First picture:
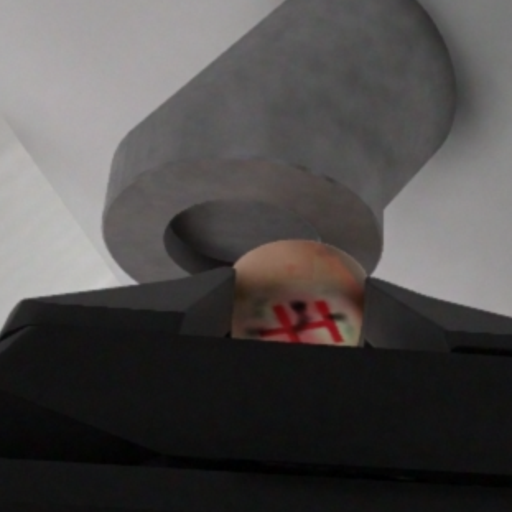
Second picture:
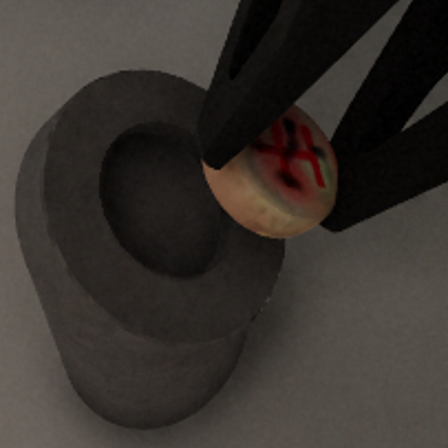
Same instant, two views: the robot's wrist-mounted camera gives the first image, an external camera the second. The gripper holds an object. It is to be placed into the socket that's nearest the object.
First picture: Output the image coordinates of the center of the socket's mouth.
(243, 246)
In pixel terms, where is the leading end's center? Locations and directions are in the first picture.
(298, 283)
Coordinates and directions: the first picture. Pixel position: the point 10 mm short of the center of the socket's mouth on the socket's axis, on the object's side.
(239, 289)
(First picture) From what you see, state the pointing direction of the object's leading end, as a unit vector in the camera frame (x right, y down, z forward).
[0.01, -0.77, 0.63]
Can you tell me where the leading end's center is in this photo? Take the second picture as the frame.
(255, 175)
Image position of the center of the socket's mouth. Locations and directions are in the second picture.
(170, 196)
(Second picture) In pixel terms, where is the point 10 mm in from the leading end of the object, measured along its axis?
(286, 151)
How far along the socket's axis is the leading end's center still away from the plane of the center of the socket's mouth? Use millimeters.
11.5 mm
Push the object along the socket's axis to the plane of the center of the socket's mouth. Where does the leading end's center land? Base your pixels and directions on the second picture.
(223, 193)
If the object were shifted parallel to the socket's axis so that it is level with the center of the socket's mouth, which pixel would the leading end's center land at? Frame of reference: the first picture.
(301, 232)
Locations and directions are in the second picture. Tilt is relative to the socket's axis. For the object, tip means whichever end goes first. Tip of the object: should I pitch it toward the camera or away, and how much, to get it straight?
Away, 6°
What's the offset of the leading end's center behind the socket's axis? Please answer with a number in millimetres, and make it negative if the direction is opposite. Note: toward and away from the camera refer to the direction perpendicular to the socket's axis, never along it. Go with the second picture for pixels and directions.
11.7
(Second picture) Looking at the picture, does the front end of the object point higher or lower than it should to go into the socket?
lower
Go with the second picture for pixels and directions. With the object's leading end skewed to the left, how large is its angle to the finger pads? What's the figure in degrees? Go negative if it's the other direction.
0
